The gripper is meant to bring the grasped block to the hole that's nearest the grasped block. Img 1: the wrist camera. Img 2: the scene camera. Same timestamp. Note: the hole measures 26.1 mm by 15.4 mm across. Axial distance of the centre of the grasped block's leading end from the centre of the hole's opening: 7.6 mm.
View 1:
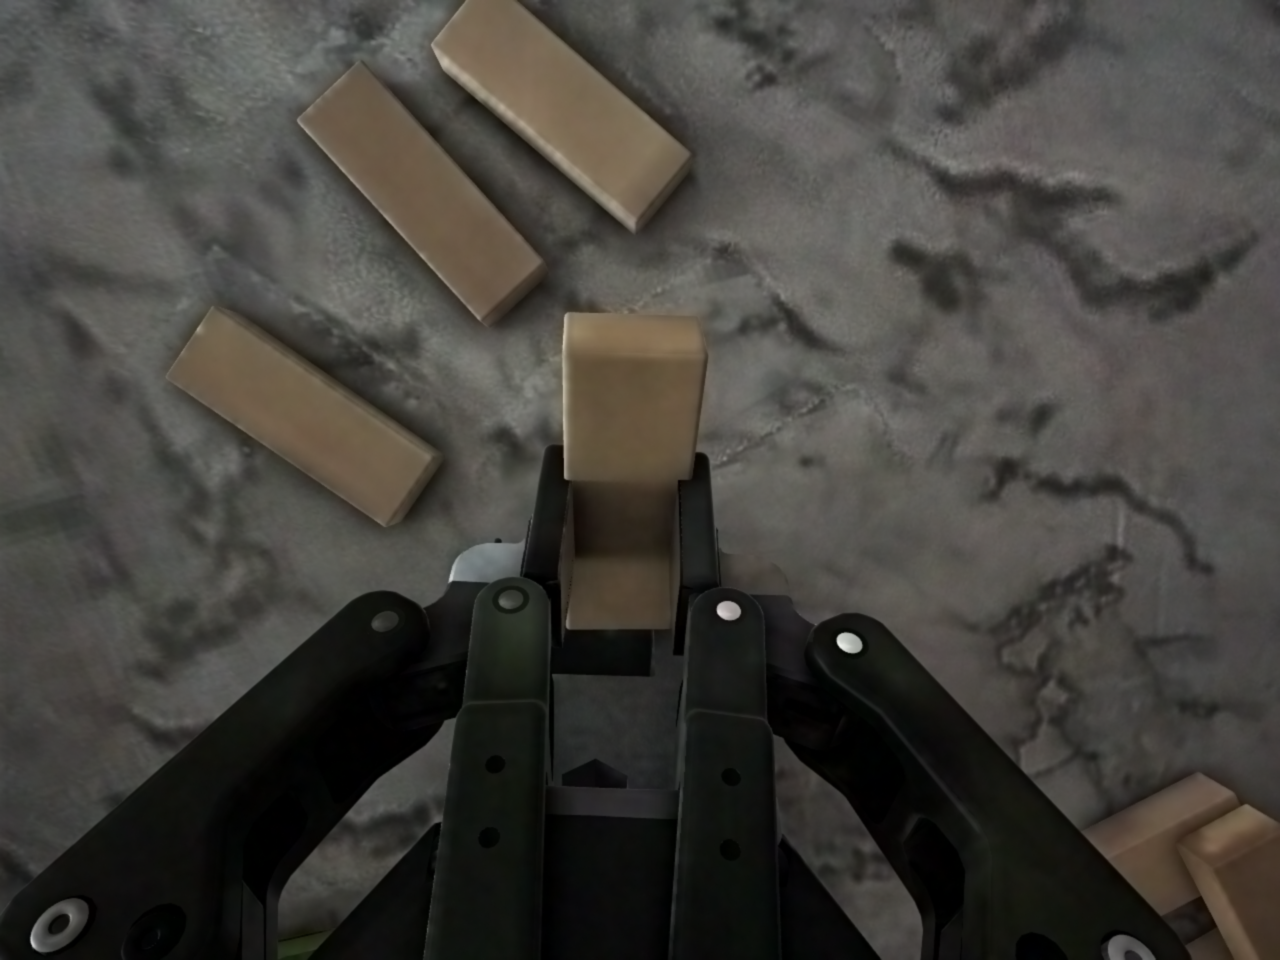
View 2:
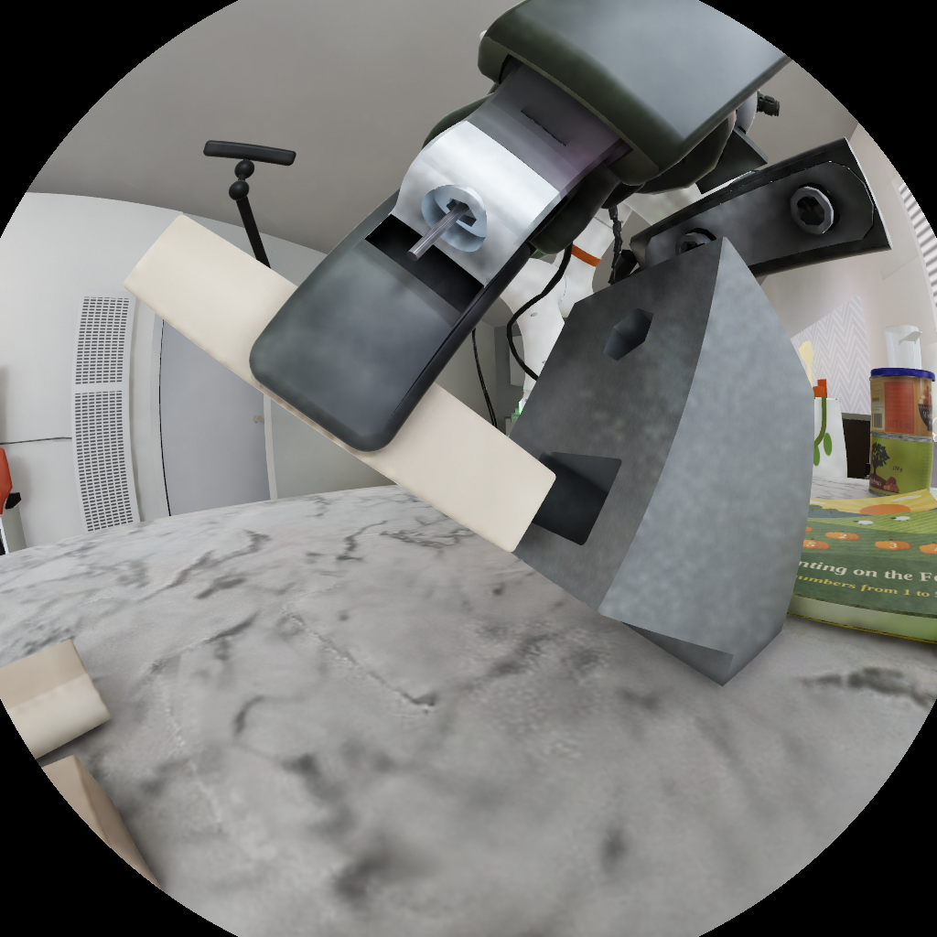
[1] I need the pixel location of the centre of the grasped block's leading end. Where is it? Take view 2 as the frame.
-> (502, 503)
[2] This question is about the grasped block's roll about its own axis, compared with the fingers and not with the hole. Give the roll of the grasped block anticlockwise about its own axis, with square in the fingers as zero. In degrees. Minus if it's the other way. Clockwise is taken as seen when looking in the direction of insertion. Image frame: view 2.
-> 4
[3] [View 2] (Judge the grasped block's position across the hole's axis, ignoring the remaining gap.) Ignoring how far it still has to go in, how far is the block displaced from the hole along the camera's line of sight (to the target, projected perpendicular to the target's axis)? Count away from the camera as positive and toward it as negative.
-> +3.3 mm
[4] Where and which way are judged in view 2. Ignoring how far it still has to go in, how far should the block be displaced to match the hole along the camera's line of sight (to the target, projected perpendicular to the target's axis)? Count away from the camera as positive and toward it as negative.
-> -3.3 mm
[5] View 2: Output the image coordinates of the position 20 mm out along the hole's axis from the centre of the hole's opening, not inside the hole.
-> (472, 438)
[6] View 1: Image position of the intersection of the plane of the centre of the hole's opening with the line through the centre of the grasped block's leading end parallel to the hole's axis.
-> (617, 629)
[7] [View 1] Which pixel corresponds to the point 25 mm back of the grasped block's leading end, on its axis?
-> (622, 533)
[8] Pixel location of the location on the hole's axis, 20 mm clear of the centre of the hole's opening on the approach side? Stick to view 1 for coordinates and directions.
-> (602, 589)
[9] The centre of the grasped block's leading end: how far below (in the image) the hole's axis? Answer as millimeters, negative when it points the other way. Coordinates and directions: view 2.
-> 7.4
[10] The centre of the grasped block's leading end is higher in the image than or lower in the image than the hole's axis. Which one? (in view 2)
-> Lower
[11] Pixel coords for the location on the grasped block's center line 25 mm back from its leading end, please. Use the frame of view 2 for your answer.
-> (390, 427)
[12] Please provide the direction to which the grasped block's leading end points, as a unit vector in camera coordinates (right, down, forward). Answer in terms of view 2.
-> [0.78, 0.54, 0.32]
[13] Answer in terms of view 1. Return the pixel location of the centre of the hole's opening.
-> (600, 650)
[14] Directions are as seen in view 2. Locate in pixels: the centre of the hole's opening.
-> (560, 490)
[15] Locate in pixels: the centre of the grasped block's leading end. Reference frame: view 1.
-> (618, 607)
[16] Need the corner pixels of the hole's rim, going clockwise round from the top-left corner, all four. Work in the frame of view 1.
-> (549, 625), (653, 628), (655, 676), (543, 673)
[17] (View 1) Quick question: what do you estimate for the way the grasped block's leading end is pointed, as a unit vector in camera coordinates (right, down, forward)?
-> [-0.06, 0.76, 0.65]
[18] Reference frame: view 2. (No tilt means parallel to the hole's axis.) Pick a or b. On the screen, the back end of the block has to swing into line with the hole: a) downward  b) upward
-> a
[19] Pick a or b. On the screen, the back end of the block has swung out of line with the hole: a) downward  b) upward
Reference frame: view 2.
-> b
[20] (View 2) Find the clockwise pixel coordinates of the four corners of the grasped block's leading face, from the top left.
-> (495, 467), (559, 475), (513, 555), (460, 523)
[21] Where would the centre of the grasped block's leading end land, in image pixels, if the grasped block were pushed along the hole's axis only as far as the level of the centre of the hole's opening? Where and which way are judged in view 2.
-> (533, 519)
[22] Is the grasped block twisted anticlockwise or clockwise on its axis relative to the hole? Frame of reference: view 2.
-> Anticlockwise
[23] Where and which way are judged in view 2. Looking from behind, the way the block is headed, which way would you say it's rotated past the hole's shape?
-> Counterclockwise.
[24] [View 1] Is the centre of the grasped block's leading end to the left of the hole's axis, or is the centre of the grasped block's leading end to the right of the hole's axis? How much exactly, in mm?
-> 3.9 mm right
